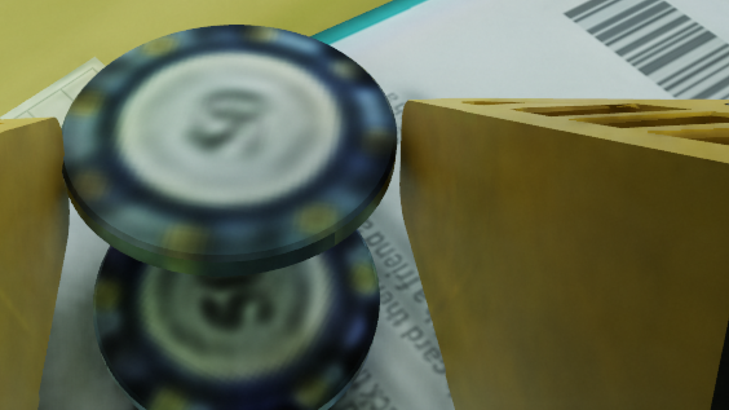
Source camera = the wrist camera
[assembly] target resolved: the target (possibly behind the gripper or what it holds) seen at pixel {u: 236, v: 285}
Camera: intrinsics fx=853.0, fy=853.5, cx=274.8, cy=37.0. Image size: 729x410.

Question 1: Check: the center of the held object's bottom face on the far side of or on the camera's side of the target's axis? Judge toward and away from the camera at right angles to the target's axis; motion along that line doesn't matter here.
far side

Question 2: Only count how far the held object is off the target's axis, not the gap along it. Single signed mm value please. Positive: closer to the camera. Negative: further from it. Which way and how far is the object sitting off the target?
-4.1

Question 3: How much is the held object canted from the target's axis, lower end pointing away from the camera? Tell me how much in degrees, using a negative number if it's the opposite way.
-6.5

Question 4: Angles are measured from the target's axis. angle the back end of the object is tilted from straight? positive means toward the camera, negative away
-6.5°

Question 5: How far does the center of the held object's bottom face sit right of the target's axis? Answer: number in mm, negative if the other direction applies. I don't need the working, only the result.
0.6

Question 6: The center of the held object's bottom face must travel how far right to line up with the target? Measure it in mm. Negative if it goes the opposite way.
-0.6
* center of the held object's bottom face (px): (230, 142)
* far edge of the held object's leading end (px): (221, 41)
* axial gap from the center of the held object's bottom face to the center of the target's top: 26.5 mm
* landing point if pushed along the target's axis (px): (238, 259)
